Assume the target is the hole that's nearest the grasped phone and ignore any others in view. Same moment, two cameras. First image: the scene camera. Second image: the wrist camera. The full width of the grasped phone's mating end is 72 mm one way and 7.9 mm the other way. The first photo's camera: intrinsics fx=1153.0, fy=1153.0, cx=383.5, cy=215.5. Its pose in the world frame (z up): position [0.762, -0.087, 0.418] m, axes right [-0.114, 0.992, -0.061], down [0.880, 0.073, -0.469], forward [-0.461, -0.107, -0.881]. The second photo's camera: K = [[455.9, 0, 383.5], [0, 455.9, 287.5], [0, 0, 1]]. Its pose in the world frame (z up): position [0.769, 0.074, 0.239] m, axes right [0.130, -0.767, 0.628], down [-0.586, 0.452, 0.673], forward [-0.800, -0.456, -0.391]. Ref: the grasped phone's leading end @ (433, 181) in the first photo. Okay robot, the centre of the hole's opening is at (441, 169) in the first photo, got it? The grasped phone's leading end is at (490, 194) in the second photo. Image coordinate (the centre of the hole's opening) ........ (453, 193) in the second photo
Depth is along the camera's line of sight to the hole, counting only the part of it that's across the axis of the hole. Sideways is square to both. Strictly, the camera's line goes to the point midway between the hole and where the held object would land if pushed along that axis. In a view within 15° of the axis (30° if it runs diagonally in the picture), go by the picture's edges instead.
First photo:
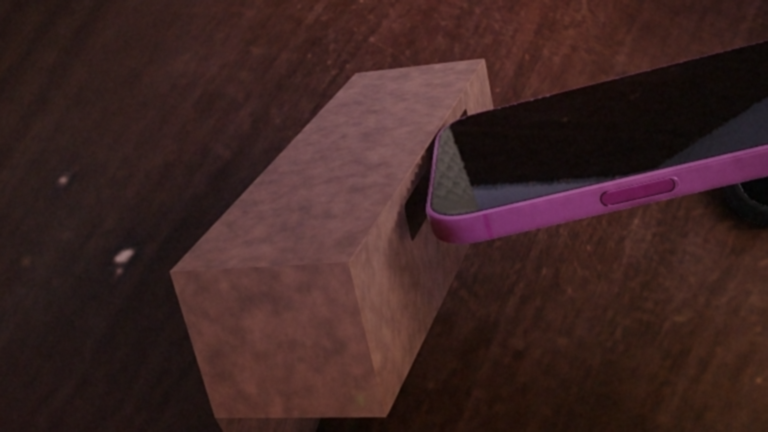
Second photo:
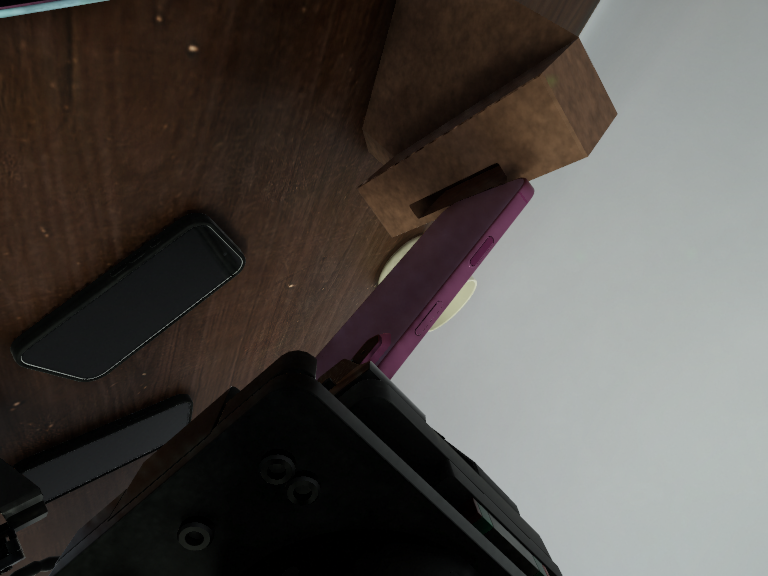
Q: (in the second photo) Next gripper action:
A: Tilt the grasped phone's rear end 11.8° closer to the camera, pivoting on its leading end. Move the grasped phone 16.2 mm left and 23.3 mm farther from the camera. Then push it straight in.
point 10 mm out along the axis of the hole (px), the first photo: (473, 166)
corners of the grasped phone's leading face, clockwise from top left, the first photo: (435, 130), (442, 153), (431, 241), (422, 214)
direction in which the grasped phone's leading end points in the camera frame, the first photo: [-0.95, 0.22, 0.21]
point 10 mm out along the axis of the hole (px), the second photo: (445, 202)
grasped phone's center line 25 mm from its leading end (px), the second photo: (465, 224)
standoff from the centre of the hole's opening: 6.1 mm
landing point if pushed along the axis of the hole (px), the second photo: (495, 189)
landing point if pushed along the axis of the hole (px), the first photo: (412, 183)
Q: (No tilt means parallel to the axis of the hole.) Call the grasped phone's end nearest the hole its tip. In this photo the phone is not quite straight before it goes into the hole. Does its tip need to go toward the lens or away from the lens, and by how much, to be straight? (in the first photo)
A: Away from the lens, 8.0°
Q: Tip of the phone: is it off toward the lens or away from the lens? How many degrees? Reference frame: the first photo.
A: Toward the lens, 8.0°
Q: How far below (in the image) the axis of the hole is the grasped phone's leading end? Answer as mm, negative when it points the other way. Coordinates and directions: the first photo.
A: 3.4
